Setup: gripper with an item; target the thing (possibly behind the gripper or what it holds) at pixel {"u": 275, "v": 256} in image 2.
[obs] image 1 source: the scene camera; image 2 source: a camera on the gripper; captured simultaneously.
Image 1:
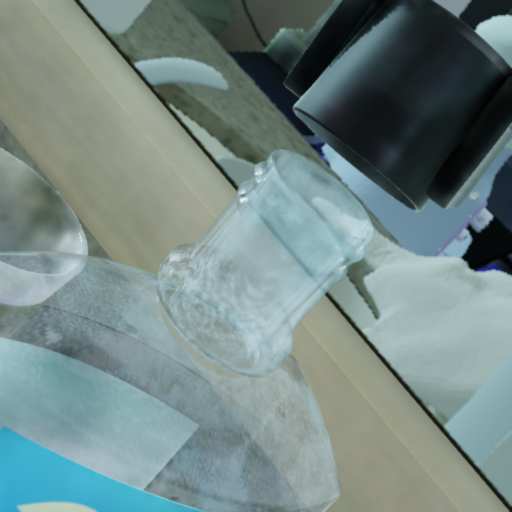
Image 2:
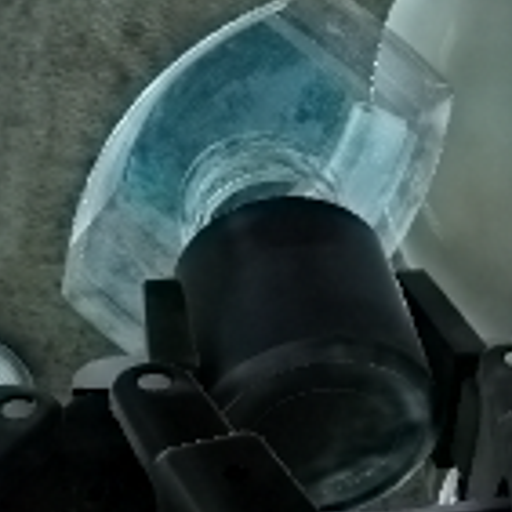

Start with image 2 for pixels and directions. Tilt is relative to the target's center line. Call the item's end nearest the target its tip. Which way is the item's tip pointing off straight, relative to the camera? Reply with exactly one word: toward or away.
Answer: toward

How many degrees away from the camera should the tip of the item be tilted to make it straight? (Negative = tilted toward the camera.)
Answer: 21°

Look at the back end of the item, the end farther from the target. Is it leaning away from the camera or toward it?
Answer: Away

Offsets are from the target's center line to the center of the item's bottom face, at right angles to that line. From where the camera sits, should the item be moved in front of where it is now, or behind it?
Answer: in front
